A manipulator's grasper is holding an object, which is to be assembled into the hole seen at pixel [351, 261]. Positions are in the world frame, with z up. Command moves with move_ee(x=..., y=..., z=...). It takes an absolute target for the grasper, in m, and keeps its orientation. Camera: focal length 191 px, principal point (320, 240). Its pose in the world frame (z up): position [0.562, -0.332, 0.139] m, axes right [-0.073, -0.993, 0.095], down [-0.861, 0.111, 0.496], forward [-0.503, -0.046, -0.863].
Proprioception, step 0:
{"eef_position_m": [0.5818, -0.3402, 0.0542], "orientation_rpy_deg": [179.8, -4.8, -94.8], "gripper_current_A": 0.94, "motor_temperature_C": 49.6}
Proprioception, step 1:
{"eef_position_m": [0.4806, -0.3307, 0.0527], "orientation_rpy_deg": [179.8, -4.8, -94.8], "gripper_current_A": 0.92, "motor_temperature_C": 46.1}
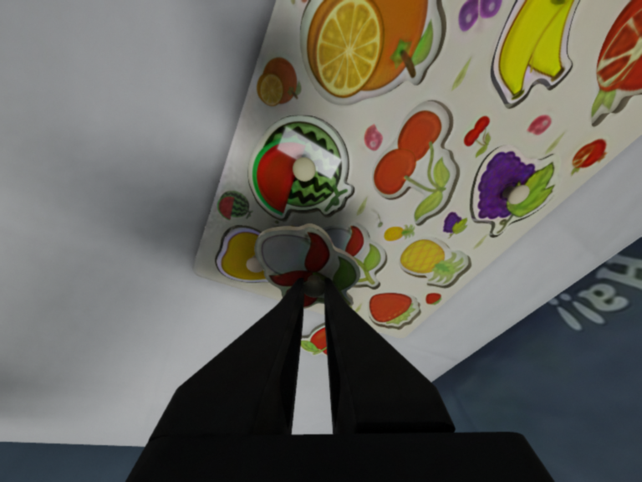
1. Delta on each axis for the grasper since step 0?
[-0.1012, 0.0095, -0.0015]
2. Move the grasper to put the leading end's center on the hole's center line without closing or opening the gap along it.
move_ee(x=0.4614, y=-0.3621, z=0.0527)
